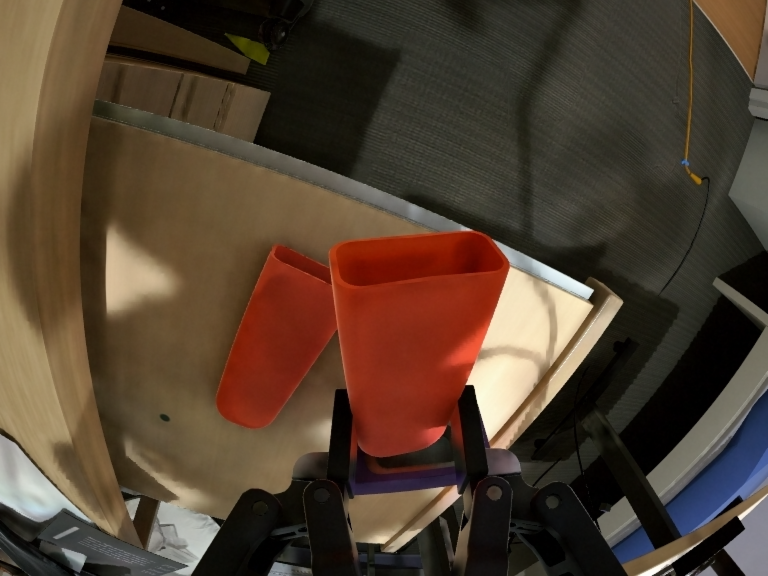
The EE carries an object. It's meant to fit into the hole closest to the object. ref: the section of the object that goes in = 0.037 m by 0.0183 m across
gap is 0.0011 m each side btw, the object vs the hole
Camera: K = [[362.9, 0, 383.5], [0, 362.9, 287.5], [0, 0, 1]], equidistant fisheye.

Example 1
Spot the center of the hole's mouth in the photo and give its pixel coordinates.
[416, 445]
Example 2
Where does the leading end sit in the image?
[397, 440]
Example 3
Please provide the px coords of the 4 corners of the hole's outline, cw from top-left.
[372, 430], [452, 422], [461, 460], [376, 469]
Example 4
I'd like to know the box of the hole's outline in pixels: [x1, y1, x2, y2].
[372, 422, 461, 469]
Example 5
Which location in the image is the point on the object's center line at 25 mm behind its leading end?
[400, 414]
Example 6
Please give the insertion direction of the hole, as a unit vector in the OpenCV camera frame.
[-0.04, 0.75, 0.66]
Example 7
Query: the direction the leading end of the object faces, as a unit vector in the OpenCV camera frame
[-0.03, 0.76, 0.65]
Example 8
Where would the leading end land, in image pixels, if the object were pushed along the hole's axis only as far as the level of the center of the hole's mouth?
[396, 443]
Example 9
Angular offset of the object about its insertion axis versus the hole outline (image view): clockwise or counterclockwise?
counterclockwise
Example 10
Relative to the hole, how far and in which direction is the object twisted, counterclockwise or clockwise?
It's twisted 6° counterclockwise.
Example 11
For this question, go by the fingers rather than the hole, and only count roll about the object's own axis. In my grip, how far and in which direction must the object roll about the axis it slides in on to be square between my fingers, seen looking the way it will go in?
13° clockwise
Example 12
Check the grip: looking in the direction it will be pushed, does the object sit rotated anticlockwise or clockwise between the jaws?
It sits rotated anticlockwise between the jaws.
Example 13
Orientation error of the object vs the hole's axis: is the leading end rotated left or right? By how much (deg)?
1° right
